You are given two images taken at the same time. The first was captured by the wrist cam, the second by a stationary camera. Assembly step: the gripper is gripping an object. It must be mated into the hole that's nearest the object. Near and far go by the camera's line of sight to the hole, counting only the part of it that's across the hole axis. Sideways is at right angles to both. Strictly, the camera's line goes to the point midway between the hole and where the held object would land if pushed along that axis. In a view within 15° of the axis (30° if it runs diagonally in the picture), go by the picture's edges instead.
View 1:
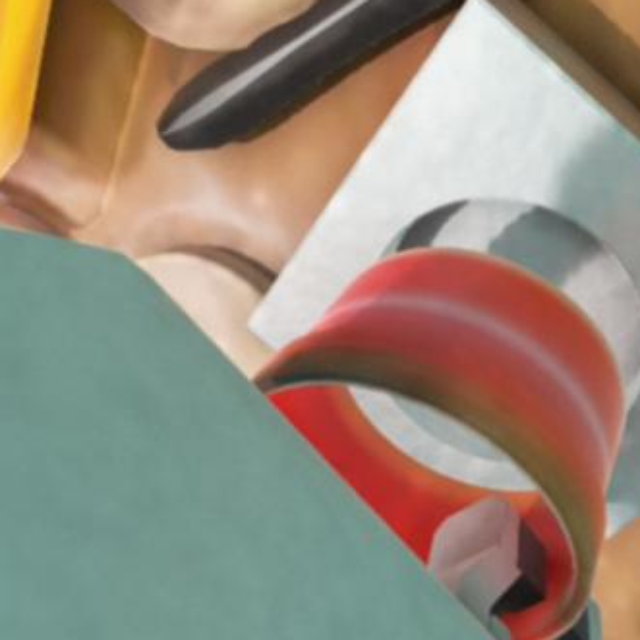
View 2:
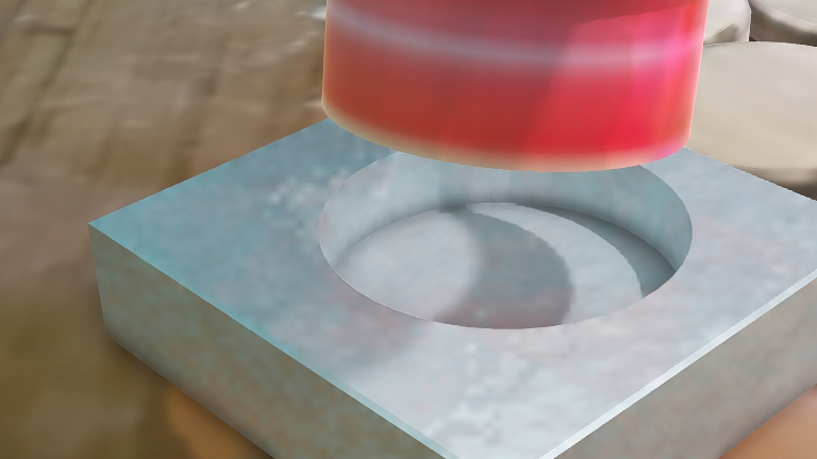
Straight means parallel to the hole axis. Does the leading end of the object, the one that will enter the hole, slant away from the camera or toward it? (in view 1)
toward

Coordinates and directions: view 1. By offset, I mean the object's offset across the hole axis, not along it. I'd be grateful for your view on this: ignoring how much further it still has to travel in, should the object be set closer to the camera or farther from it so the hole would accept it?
farther

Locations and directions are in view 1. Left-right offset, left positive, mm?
1 mm

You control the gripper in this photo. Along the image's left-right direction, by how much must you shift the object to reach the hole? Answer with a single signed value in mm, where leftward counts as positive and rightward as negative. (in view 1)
-1 mm
